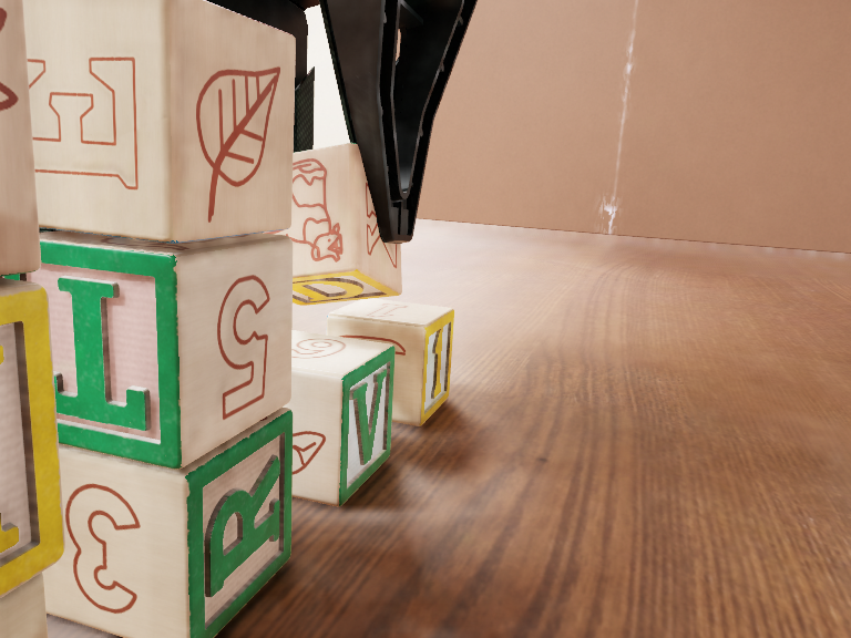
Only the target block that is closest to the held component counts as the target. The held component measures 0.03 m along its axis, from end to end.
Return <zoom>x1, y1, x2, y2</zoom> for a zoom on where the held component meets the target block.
<zoom>140, 140, 480, 480</zoom>
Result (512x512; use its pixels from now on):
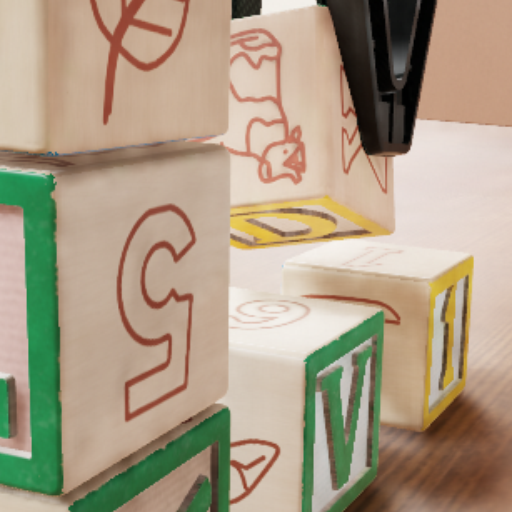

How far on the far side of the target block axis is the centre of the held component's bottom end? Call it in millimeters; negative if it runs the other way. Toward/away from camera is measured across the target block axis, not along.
12

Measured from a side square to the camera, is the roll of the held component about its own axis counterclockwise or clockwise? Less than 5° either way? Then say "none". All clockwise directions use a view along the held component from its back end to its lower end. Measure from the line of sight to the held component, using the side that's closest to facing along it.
clockwise

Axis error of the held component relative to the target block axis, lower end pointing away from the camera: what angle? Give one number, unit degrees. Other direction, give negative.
-23

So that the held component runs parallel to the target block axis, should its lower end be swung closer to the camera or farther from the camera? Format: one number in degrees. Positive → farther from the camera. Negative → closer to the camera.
23

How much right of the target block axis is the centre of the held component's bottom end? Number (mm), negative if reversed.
3

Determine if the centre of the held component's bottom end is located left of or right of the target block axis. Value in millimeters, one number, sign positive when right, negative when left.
3

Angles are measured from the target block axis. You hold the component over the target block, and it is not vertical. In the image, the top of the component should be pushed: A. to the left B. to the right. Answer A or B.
B

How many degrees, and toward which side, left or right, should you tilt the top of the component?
2 degrees, right

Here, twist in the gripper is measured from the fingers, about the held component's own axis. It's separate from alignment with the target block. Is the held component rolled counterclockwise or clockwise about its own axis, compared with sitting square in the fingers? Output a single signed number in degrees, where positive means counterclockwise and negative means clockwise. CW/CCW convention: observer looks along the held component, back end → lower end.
3
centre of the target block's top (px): (260, 315)
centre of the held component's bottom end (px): (281, 227)
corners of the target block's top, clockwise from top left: (117, 325), (223, 283), (387, 306), (307, 356)
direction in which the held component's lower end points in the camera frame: [0.04, 0.98, -0.17]

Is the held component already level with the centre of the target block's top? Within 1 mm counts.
no
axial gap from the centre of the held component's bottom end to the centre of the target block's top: 12 mm
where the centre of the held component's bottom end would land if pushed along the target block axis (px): (279, 296)
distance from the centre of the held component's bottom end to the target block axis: 12 mm
